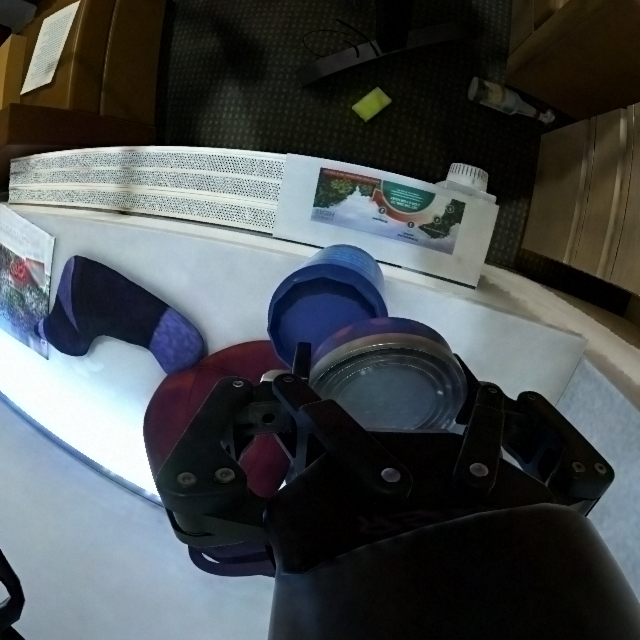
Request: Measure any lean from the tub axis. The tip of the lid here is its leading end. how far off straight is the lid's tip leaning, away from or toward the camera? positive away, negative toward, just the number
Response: -11°

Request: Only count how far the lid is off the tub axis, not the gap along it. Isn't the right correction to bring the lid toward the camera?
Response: Yes

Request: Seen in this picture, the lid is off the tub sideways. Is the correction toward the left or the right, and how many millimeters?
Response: Toward the left, 34 mm

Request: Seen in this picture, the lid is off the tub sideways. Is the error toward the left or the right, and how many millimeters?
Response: Toward the right, 34 mm

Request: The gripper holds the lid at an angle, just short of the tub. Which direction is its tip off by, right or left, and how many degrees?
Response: Left, 8 degrees

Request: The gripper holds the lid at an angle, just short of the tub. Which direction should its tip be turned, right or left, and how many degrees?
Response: Right, 8 degrees
